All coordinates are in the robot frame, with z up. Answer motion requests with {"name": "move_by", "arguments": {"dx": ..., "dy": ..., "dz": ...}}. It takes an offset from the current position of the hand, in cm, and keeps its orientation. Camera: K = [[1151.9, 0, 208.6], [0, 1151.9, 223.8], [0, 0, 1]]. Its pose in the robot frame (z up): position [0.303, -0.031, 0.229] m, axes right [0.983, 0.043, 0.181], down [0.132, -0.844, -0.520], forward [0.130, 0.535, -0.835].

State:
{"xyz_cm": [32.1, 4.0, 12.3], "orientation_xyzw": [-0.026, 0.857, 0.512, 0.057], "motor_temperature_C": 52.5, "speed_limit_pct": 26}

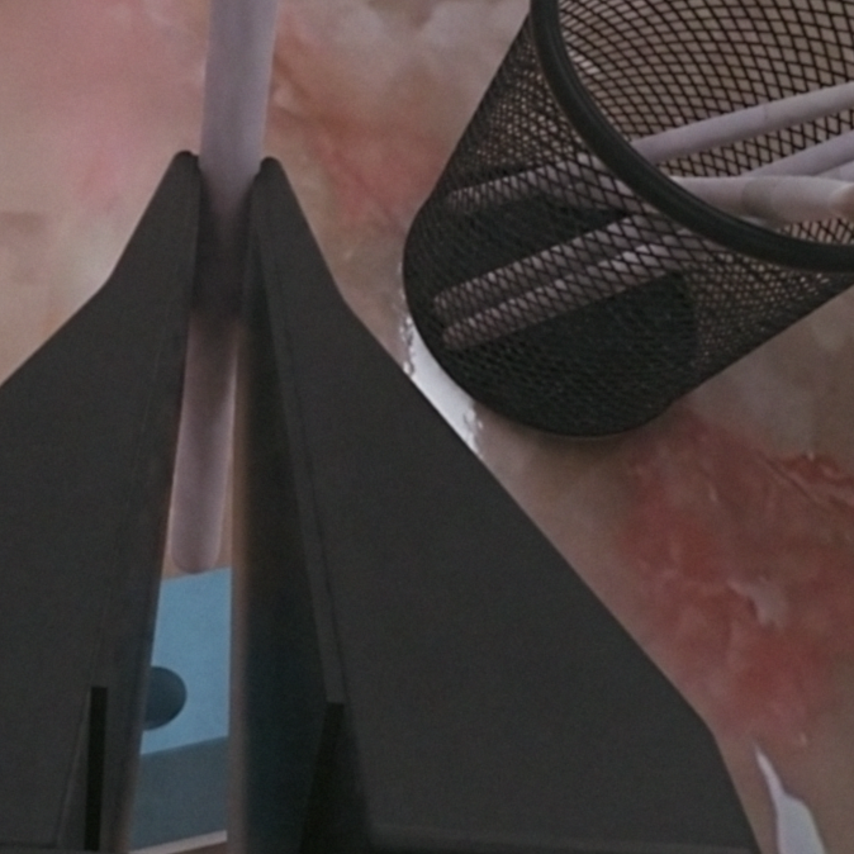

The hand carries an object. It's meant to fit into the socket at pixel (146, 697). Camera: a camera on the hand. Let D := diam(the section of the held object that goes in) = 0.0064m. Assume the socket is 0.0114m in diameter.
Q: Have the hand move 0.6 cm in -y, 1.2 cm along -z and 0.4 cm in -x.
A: {"name": "move_by", "arguments": {"dx": -0.4, "dy": -0.6, "dz": -1.2}}
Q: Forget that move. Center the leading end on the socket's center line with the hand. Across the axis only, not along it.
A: {"name": "move_by", "arguments": {"dx": -0.9, "dy": 0.3, "dz": -0.5}}
